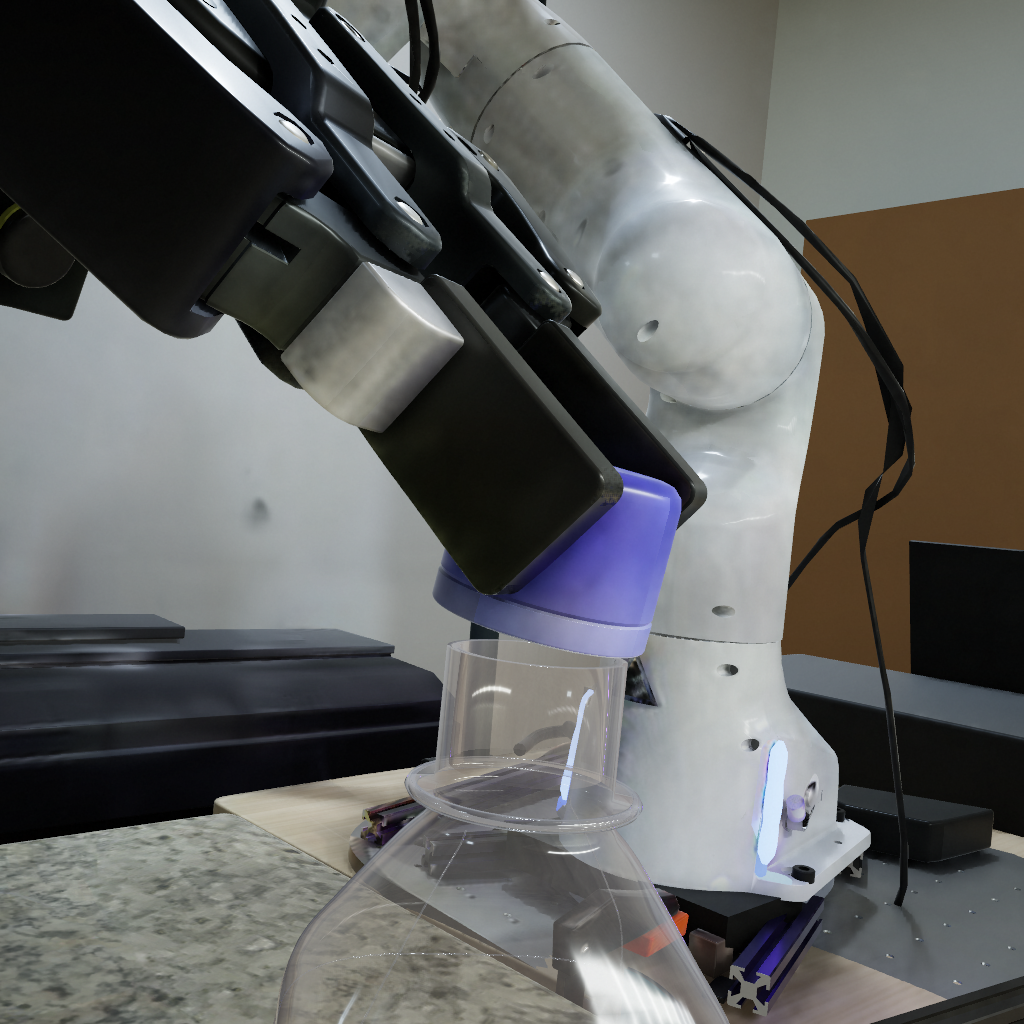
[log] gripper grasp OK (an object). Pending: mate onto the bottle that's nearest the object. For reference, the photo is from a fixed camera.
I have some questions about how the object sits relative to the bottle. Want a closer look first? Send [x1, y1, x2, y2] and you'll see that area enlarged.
[380, 440, 700, 760]
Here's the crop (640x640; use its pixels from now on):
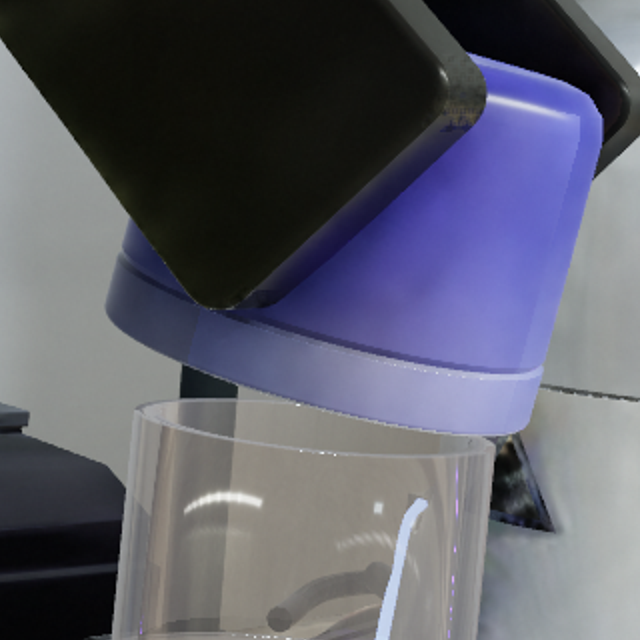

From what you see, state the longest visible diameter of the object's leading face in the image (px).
438 px

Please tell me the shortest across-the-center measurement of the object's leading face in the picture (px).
82 px

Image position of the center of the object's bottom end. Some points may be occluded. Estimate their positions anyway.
(315, 363)

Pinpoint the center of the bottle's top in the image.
(314, 426)

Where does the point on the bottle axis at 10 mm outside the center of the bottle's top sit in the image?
(328, 283)

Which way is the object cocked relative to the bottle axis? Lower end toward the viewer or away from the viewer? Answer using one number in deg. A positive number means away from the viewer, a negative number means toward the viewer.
5

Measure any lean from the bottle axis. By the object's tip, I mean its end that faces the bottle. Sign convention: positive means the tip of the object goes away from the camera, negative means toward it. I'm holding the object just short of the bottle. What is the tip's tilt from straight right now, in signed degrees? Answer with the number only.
5

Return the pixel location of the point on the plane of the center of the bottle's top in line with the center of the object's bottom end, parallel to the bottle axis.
(309, 424)
